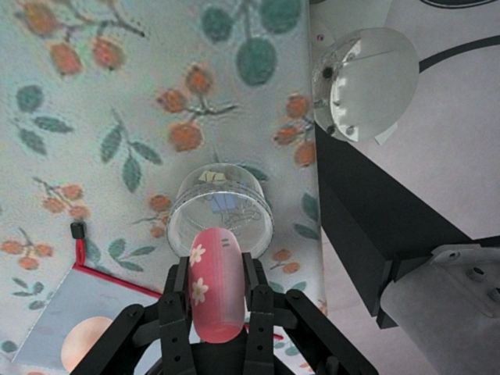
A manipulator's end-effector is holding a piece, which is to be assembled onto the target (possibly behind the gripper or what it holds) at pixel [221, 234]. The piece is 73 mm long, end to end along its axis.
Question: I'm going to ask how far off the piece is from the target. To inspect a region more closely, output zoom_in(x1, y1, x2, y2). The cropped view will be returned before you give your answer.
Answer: zoom_in(50, 115, 310, 375)
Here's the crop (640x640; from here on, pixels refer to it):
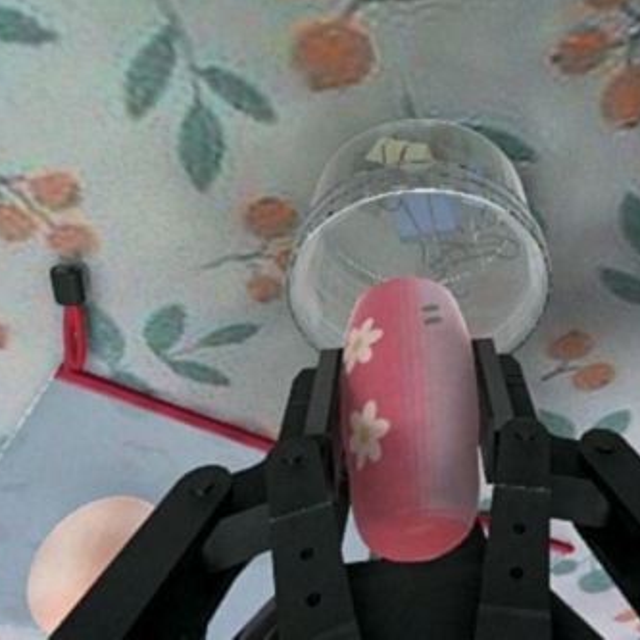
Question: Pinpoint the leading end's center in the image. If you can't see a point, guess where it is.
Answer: [405, 309]
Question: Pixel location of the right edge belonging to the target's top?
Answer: [550, 292]
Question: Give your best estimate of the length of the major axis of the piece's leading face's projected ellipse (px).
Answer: 103 px
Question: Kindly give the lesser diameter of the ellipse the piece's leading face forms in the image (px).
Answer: 61 px
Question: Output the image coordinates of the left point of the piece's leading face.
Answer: [353, 312]
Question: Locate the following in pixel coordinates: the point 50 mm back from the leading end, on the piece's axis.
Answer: [414, 459]
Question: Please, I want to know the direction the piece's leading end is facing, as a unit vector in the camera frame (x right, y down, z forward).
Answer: [-0.16, -0.66, 0.74]
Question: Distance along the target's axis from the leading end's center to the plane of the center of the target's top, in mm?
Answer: 13.1 mm
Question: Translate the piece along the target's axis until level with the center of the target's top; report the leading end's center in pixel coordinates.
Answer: [405, 283]
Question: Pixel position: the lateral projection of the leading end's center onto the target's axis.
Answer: [422, 321]
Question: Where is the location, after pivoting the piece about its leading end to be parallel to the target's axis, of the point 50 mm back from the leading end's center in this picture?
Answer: [401, 441]
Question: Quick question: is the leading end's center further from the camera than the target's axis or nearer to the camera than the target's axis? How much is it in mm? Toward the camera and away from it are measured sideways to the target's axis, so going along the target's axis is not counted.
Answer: Nearer, 5.6 mm
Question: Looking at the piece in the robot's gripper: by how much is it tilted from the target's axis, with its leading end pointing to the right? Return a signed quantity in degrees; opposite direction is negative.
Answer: -3.9
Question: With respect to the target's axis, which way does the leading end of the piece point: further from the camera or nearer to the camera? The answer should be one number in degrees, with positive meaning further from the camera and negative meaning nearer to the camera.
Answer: -10.7
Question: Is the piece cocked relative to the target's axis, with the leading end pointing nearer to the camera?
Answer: Yes
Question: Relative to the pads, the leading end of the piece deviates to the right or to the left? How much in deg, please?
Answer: Left, 1.5°
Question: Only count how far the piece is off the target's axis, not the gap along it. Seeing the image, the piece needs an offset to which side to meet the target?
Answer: The right
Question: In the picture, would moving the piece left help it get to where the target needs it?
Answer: No
